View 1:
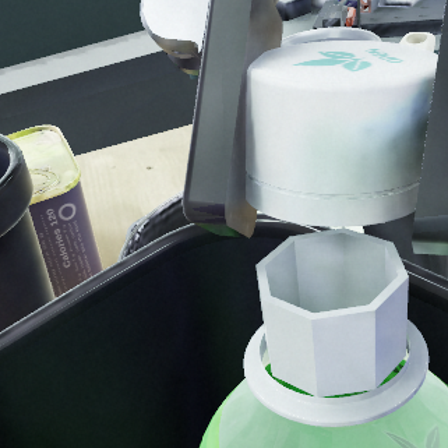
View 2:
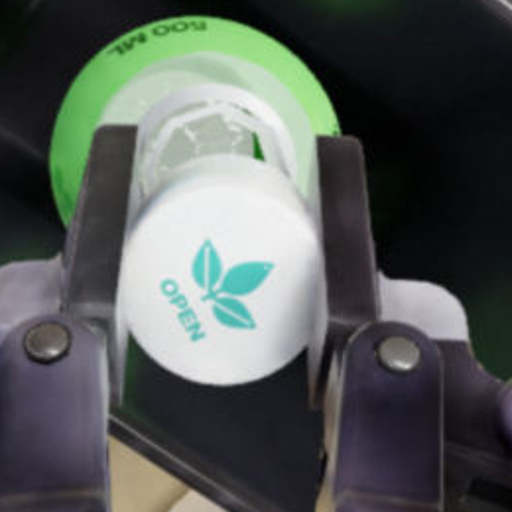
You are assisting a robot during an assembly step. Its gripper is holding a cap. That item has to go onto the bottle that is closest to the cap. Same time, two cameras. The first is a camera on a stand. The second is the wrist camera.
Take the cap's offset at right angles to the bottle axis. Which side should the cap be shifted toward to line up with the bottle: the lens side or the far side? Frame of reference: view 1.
the lens side
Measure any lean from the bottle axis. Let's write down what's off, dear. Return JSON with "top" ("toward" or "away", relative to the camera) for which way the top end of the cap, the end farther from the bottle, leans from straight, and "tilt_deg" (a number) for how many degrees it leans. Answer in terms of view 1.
{"top": "away", "tilt_deg": 10}
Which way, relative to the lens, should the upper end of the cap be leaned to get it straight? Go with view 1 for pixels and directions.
Toward the lens
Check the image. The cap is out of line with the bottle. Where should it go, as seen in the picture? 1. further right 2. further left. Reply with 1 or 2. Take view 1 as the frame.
2
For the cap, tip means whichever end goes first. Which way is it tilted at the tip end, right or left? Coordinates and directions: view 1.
left
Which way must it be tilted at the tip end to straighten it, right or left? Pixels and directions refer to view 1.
right
